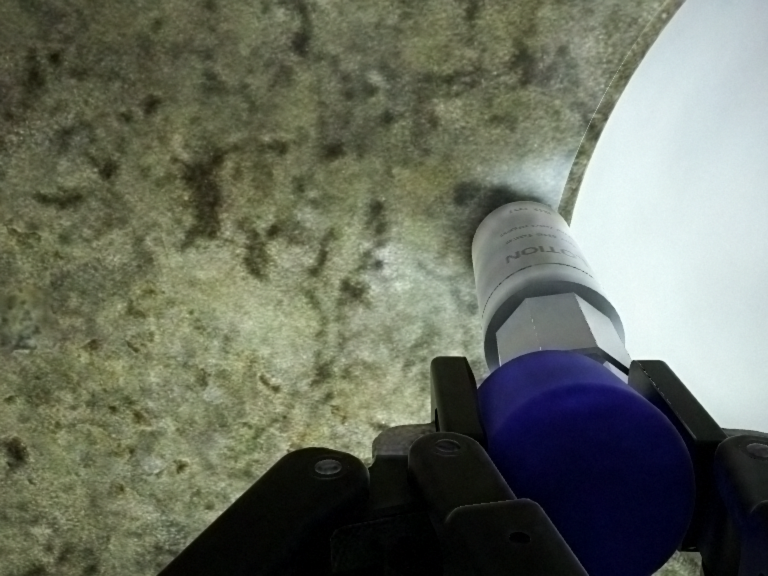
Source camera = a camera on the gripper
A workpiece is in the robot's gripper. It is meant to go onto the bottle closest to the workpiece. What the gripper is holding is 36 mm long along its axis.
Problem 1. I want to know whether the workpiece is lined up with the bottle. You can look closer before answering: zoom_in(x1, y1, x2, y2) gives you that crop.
zoom_in(350, 206, 720, 576)
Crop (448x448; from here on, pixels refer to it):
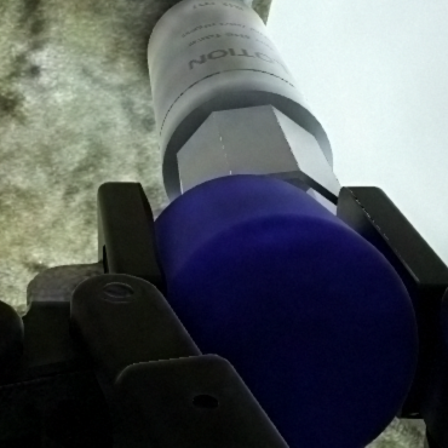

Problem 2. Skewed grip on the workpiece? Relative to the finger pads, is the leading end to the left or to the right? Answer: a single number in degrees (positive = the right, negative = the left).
1

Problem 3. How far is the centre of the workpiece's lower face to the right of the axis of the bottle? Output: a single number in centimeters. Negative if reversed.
-0.64

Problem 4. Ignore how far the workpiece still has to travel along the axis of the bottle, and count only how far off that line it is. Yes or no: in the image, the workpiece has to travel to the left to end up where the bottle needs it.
No

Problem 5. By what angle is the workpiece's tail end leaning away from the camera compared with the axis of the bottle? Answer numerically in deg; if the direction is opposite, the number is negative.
-13

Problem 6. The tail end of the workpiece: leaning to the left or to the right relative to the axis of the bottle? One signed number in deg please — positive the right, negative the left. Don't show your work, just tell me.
7

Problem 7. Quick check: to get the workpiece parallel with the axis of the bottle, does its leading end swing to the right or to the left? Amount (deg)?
Right, 7°

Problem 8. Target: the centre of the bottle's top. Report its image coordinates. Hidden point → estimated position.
(272, 247)

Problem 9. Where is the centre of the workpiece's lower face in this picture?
(243, 281)

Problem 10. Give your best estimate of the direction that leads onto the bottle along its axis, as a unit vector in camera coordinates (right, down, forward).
[0.06, -0.34, 0.94]

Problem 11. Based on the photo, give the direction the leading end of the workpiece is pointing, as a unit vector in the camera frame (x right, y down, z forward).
[0.01, -0.10, 1.00]

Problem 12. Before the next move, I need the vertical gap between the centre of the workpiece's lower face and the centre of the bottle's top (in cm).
1.18 cm

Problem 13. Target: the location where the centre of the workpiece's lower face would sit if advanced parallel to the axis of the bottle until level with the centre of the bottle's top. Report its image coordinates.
(234, 247)
